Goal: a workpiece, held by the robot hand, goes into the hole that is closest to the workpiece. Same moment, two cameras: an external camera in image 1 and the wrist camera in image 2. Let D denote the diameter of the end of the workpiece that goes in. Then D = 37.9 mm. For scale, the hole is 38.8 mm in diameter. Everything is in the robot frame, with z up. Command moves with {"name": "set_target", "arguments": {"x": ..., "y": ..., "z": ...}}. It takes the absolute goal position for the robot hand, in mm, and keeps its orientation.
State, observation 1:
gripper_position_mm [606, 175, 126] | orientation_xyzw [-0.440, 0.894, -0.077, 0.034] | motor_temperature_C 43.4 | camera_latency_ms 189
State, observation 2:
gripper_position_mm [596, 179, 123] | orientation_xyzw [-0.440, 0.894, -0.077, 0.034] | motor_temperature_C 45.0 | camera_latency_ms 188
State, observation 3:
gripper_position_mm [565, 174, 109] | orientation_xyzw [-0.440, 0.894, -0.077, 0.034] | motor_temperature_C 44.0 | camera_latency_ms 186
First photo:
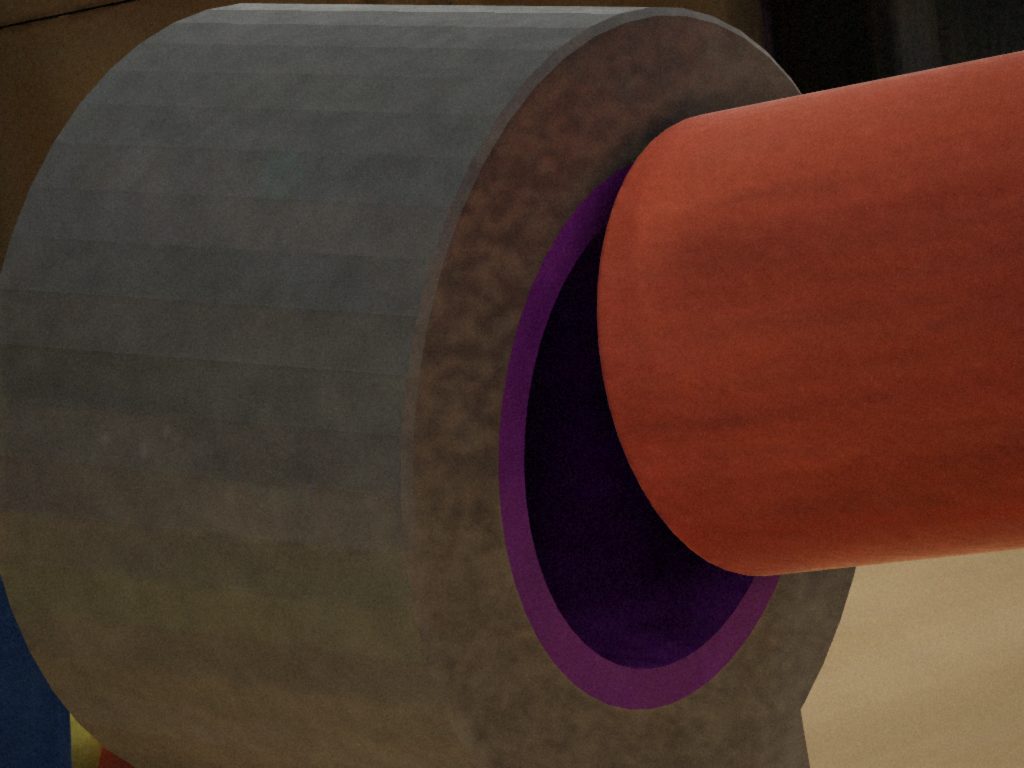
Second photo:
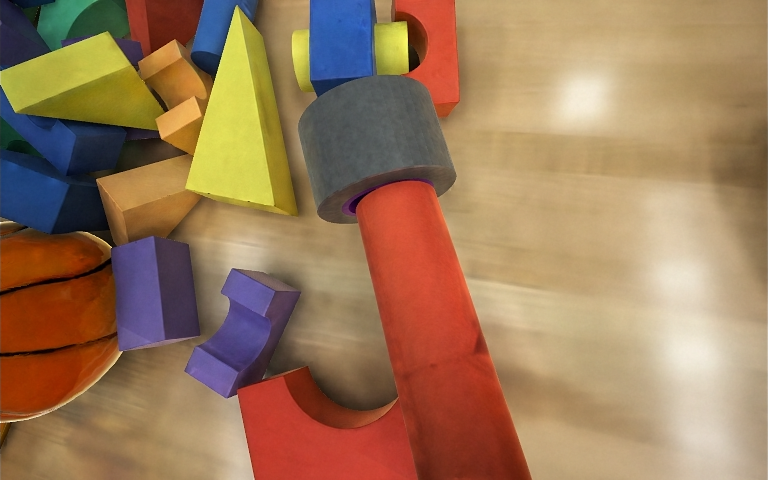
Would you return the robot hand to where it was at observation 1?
{"name": "set_target", "arguments": {"x": 606, "y": 175, "z": 126}}
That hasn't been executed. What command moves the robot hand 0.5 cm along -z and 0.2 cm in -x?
{"name": "set_target", "arguments": {"x": 563, "y": 174, "z": 104}}
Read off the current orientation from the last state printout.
[-0.440, 0.894, -0.077, 0.034]
